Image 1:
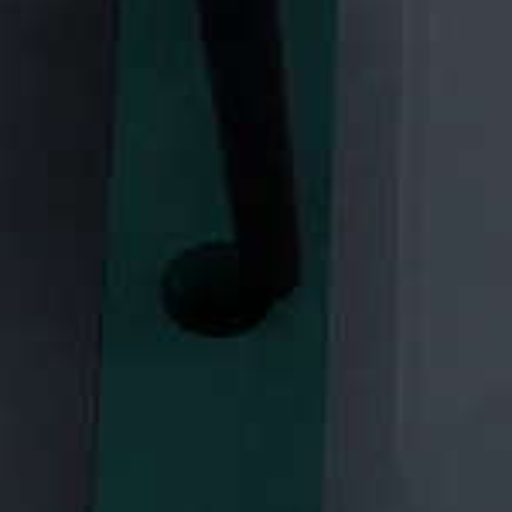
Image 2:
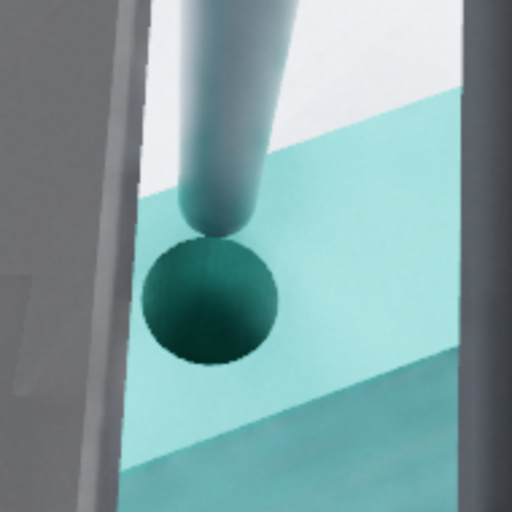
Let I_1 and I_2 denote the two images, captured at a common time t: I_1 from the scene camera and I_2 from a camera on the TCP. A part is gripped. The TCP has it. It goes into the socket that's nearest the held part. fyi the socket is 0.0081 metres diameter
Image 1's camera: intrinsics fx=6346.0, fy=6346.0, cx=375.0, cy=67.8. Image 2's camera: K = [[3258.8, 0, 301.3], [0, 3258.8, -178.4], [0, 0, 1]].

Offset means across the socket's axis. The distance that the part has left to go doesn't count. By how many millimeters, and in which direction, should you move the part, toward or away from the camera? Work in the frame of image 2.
4 mm toward the camera

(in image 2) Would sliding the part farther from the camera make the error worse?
Yes

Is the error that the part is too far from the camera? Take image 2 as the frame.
Yes

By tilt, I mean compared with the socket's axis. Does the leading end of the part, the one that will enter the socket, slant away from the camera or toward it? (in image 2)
away

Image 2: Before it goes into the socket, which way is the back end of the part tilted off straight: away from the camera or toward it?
The back end is tilted 6.1° toward the camera.

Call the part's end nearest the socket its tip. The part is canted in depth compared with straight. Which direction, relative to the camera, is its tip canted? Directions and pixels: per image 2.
Away from the camera
